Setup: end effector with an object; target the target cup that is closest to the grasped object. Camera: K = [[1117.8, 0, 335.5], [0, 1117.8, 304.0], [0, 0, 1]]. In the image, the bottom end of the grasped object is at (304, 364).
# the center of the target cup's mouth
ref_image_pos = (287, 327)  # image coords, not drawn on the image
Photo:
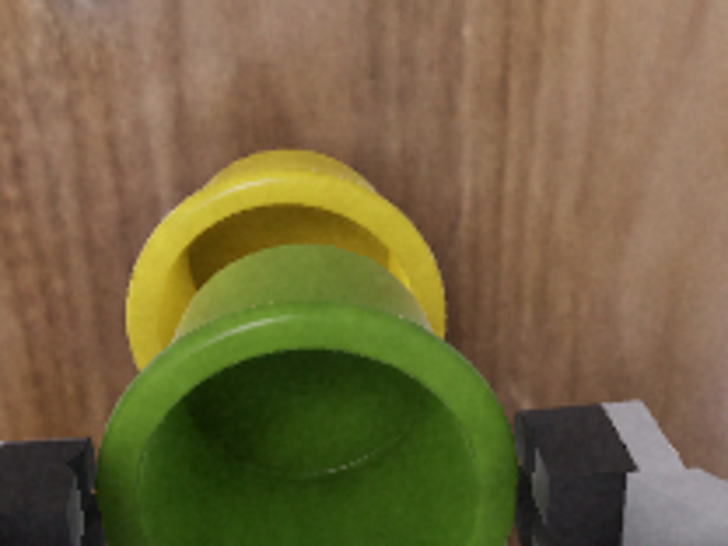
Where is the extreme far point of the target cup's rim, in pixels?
(286, 439)
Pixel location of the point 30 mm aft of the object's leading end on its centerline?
(308, 475)
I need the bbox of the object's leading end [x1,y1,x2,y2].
[171, 242, 434, 476]
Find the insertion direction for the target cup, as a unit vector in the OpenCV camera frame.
[-0.03, -0.41, 0.91]
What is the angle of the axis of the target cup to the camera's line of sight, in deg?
25 degrees
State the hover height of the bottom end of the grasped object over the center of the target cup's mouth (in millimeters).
25.0 mm
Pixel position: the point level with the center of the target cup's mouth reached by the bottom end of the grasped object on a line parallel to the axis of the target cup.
(303, 297)
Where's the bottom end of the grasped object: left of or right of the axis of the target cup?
right
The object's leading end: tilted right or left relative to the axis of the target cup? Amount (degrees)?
left, 1 degree
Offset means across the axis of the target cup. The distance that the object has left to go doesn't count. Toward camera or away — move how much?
5.7 mm away from the camera.
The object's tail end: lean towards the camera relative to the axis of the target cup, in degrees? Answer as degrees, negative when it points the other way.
0
